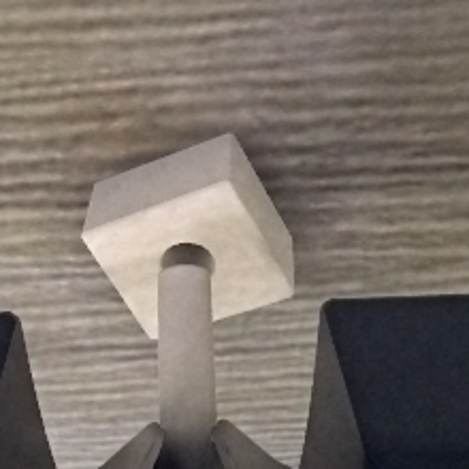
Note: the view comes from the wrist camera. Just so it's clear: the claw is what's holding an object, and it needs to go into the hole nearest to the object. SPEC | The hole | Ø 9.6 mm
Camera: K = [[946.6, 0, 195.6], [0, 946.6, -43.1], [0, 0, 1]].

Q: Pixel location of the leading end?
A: (184, 272)
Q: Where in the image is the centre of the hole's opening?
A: (188, 265)
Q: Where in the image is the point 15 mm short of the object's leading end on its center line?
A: (185, 367)
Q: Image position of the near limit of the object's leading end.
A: (186, 263)
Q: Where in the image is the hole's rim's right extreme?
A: (215, 268)
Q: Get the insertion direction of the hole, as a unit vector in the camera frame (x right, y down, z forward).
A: [0.06, -0.42, 0.90]
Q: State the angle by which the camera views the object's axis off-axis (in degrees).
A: 70
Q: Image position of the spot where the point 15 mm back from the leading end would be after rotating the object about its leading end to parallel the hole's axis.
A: (176, 343)
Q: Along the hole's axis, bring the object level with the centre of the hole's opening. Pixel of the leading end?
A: (188, 225)
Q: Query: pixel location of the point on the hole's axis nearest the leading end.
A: (183, 314)
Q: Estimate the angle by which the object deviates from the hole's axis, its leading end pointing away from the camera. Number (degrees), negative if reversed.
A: -26
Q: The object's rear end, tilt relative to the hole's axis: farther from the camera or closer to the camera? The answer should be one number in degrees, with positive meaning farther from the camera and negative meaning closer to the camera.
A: 26
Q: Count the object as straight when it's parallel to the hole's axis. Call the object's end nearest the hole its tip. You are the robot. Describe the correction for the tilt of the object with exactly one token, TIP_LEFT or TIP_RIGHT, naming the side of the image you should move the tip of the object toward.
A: TIP_RIGHT
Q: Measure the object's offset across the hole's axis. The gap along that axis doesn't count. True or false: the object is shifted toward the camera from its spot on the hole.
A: True
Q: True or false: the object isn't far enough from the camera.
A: True
